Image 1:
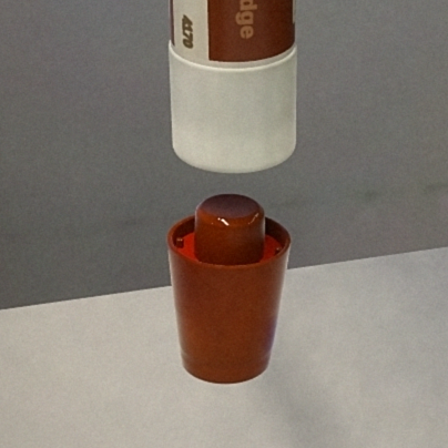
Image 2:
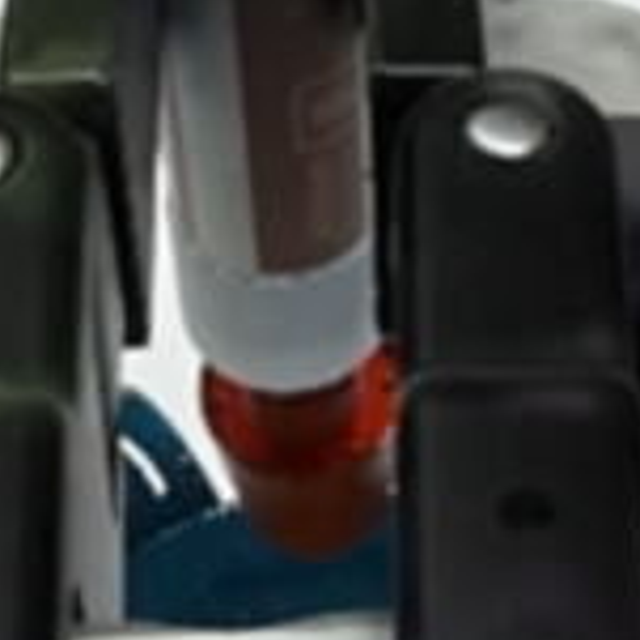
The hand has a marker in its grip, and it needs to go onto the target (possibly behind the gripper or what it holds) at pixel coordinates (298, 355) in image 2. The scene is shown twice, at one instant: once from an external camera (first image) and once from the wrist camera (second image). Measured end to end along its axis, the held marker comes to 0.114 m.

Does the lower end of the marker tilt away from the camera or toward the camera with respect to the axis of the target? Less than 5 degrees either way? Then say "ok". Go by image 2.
ok
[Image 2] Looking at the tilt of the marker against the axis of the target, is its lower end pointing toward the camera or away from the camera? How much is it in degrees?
toward, 3.7 degrees
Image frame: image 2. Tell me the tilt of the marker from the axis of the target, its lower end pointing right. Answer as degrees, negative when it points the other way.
-1.6
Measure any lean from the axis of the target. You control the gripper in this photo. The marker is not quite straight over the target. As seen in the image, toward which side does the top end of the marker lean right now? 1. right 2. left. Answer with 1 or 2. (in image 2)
1
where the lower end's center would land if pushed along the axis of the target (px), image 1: [233, 205]
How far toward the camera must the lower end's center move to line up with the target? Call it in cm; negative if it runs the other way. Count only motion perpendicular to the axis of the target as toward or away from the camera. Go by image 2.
0.00
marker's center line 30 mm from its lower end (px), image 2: [268, 84]
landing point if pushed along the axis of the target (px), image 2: [294, 356]
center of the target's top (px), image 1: [230, 205]
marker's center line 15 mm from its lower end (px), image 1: [233, 52]
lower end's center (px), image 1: [234, 145]
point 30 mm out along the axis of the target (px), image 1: [235, 18]
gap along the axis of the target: 1.02 cm
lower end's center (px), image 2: [286, 300]
